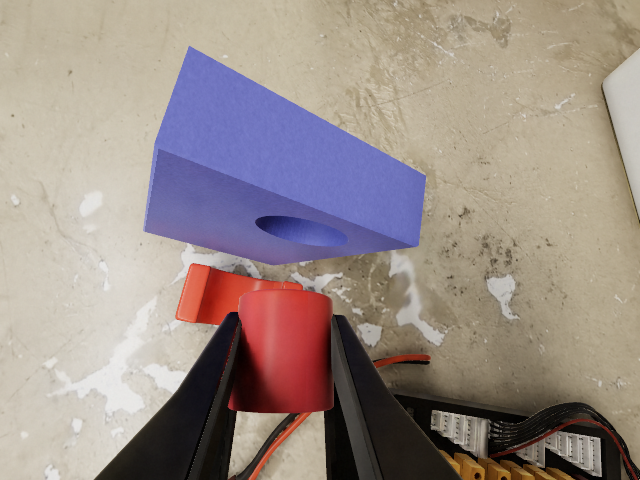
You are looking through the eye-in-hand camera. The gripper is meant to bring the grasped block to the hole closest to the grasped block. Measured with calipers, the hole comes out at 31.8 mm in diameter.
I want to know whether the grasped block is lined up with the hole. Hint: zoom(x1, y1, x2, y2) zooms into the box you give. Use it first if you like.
zoom(100, 140, 440, 480)
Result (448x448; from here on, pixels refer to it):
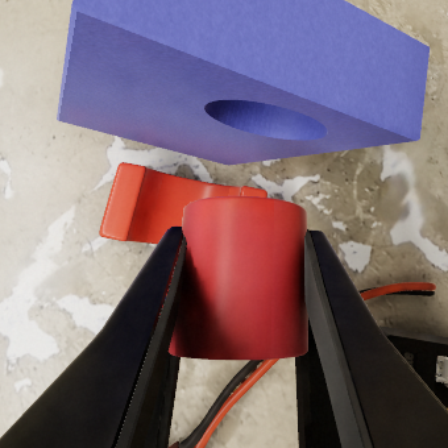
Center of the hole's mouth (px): [266, 122]
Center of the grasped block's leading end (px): [246, 210]
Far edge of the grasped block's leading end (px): [245, 221]
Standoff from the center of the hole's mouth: 0.0225 m
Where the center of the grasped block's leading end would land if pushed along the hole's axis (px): [264, 122]

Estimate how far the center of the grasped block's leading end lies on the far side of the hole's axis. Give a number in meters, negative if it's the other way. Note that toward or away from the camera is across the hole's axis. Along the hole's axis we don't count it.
0.0002

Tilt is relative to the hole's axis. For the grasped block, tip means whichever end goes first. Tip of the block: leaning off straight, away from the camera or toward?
Away

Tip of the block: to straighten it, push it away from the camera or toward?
Toward

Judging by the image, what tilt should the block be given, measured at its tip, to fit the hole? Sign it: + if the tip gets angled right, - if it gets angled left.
9°

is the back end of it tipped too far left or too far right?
right
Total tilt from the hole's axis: 13°
